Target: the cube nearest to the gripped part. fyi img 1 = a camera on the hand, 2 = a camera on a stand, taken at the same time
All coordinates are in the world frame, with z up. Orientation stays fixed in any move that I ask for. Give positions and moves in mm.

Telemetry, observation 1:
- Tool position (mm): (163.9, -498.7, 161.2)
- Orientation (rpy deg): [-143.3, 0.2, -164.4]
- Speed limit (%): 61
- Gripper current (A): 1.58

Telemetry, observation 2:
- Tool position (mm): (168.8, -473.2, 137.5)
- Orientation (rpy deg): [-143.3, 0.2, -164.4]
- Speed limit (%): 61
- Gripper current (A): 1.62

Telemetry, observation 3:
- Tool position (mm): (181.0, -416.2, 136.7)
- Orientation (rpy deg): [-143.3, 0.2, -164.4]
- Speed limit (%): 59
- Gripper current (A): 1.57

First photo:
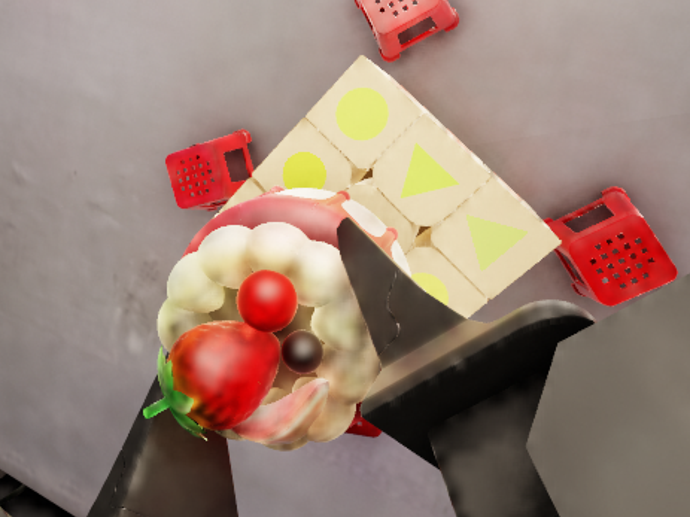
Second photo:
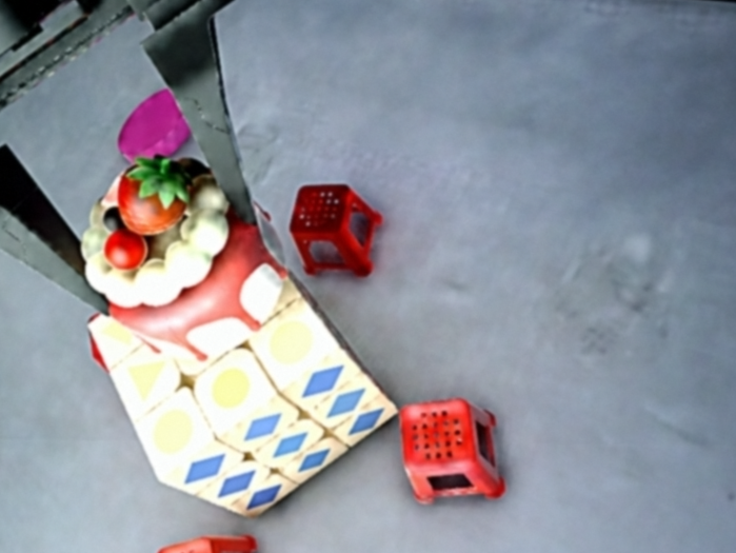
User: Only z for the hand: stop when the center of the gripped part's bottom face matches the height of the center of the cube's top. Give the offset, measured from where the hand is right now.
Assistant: (0.0, 0.0, -23.3)
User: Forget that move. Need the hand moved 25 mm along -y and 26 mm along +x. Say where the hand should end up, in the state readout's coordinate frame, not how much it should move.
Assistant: (207.0, -441.2, 136.7)
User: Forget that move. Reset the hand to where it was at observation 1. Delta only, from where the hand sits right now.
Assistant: (-17.1, -82.5, 24.5)
